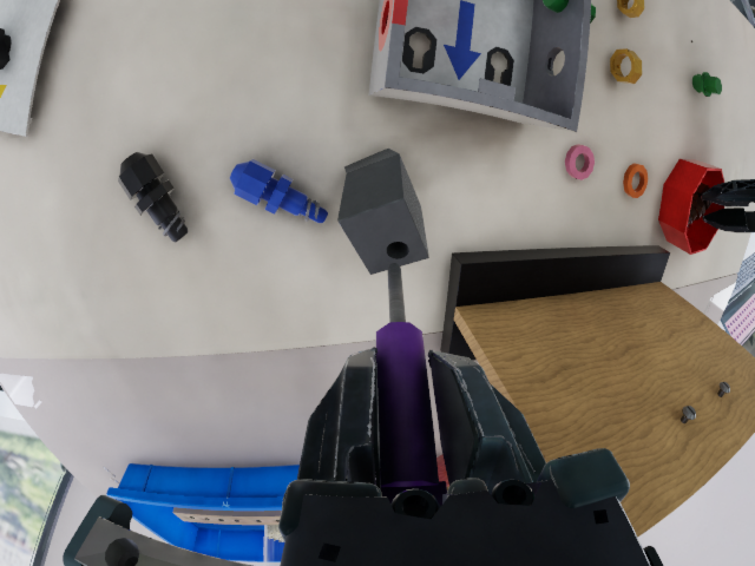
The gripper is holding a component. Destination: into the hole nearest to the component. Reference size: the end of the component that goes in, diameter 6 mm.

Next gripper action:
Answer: Tilt the component's rear end 6° away from the camera, pivoting on its leading end. Move the component 2.0 mm right. Then slide it straight in.
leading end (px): x=393, y=265
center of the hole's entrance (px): x=397, y=250
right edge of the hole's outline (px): x=409, y=250
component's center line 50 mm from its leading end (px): x=399, y=354
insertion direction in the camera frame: [0.01, -0.72, 0.69]
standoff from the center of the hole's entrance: 10.2 mm
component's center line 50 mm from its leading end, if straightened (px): x=396, y=364
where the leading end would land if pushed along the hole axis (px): x=393, y=250
